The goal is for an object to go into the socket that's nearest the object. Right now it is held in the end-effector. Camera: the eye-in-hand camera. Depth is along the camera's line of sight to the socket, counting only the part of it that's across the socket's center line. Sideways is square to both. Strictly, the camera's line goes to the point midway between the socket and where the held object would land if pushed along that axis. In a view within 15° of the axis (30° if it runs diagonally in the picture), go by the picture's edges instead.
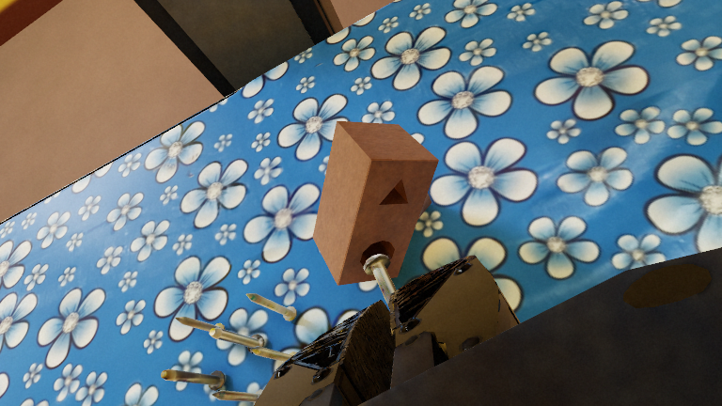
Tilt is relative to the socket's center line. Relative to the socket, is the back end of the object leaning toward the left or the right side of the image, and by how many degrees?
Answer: Toward the left side, 7 degrees

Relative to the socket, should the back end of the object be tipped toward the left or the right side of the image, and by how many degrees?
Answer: Toward the right side, 7 degrees

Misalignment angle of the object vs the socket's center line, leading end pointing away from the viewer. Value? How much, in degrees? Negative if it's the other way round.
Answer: -7

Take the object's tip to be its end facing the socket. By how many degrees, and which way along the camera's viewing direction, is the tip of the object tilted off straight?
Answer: 7° toward the camera

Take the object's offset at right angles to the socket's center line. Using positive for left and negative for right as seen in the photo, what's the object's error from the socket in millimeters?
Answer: +2 mm

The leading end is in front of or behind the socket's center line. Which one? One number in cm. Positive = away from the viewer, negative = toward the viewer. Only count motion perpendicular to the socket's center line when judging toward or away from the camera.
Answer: -0.7

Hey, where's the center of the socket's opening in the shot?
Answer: (377,255)

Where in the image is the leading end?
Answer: (374,260)

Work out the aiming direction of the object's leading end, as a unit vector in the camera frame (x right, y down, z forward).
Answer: [-0.34, -0.68, 0.65]

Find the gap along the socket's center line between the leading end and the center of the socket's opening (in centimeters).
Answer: 0.7 cm

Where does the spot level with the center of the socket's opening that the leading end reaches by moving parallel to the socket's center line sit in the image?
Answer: (367,249)
